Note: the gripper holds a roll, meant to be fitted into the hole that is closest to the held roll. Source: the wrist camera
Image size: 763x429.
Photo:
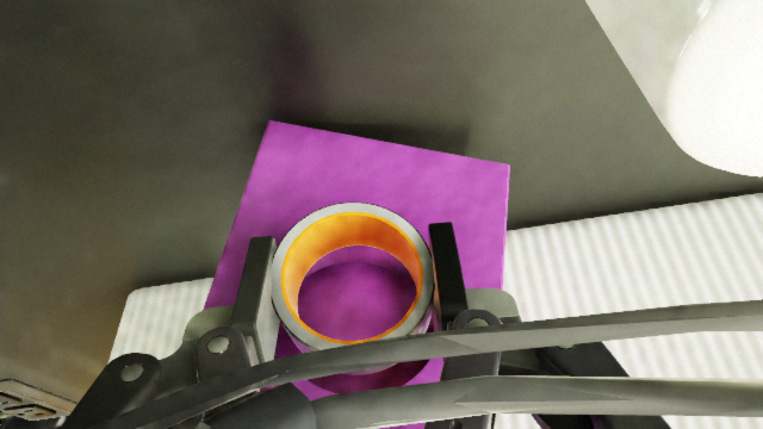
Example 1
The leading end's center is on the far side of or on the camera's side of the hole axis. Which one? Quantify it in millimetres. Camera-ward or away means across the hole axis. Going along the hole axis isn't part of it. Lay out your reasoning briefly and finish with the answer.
Leading end at (357, 300), hole at (358, 314)
Gap along the axis ≈ 3.4 mm
Pushed straight in, it lands at (357, 304)
Its miss has a component of 9.0 px away from the camera
Scale that way ≈ 2.93 px/mm
Offset = 9.0 / 2.93 = 3.1 mm
Answer: 3.1 mm to the far side
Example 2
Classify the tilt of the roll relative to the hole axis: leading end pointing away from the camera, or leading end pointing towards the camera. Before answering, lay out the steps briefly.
Leading end at (357, 300)
20 mm back along its center line: (355, 278)
If it were straight, that would be at (361, 271)
The difference has a component of 7.6 px towards the camera
At about 3.15 px/mm, that's 7.6 / 3.15 = 2.4 mm
Its tail end leans asin(2.4 / 20) = 7° that way, so its leading end points away from the camera
Answer: away
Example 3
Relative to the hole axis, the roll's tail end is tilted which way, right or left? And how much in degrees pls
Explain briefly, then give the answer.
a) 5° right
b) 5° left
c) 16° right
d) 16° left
Leading end at (357, 300)
20 mm back along its center line: (355, 278)
If it were straight, that would be at (361, 271)
The difference has a component of 5.6 px left
At about 3.52 px/mm, that's 5.6 / 3.52 = 1.6 mm
Its tail end leans asin(1.6 / 20) = 5° that way, so its leading end points right
Answer: b
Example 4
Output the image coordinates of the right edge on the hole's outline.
(440, 326)
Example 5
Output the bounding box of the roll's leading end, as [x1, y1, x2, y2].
[282, 233, 432, 375]
